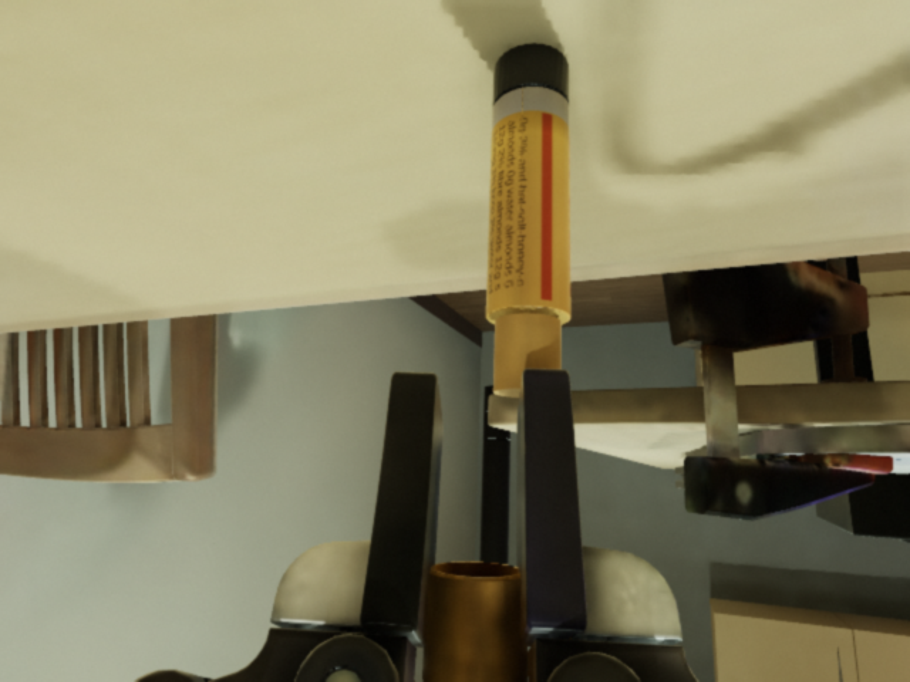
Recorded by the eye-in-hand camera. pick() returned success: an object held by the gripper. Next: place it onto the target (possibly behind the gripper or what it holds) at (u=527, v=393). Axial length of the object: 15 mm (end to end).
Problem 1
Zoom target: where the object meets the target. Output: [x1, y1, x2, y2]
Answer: [200, 242, 640, 682]
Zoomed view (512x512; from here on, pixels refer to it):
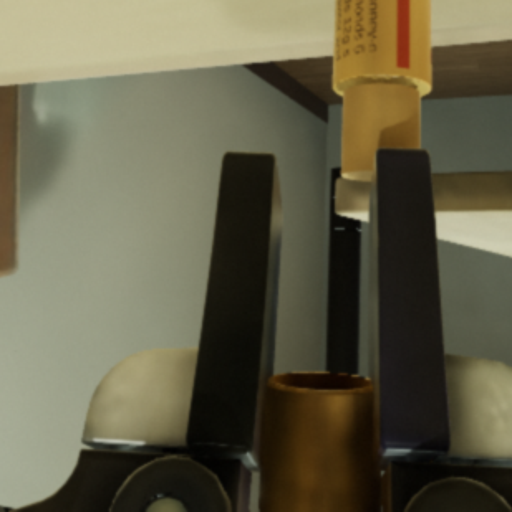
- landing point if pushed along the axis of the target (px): x=328, y=170
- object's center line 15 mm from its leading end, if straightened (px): x=318, y=508
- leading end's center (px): x=321, y=380
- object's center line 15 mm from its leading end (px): x=319, y=508
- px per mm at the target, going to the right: 6.8
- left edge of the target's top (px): x=340, y=175
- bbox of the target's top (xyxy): [341, 170, 419, 182]
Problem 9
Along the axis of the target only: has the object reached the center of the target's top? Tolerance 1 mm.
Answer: no
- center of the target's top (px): x=380, y=176
